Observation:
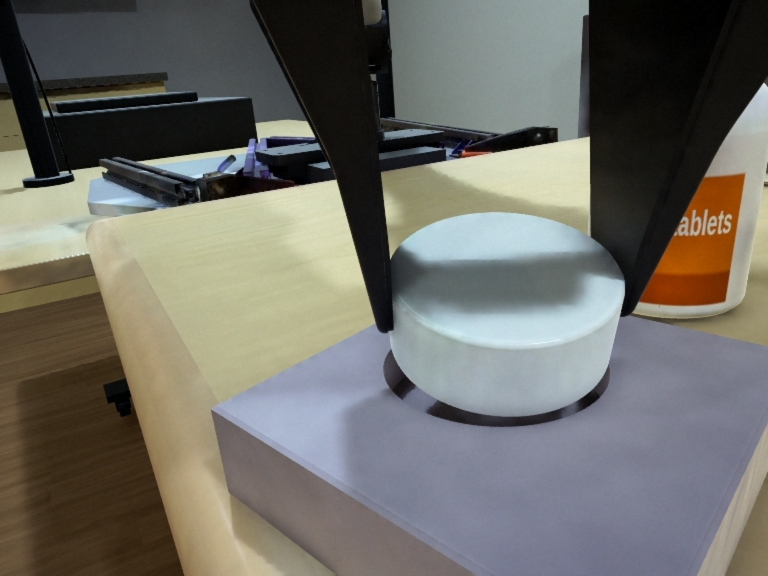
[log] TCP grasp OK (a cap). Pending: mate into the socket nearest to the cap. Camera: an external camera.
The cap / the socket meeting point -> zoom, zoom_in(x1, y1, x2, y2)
zoom_in(310, 90, 730, 510)
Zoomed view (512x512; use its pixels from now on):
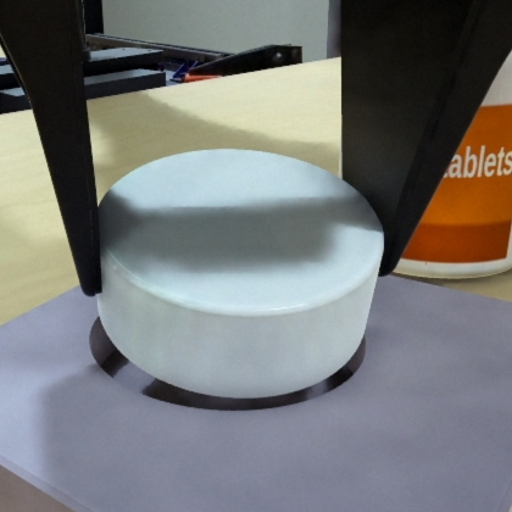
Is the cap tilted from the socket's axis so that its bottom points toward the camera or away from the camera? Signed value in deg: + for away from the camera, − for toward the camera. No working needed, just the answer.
15
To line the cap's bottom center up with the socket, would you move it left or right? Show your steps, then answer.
Bottom at (227, 298), socket at (222, 331)
Gap along the axis ≈ 6.5 mm
Pushed straight in, it lands at (227, 332)
Its miss has a component of 5.1 px right
Scale that way ≈ 5.86 px/mm
Offset = 5.1 / 5.86 = 0.9 mm
Answer: left
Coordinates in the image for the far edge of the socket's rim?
(222, 276)
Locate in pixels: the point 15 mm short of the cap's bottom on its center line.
(233, 226)
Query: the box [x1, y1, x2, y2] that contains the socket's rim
[89, 276, 365, 410]
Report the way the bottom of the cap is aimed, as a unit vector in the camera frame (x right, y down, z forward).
[0.05, 0.80, 0.59]
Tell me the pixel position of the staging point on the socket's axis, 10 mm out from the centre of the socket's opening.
(222, 279)
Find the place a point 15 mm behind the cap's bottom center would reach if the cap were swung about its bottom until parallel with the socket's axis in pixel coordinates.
(227, 215)
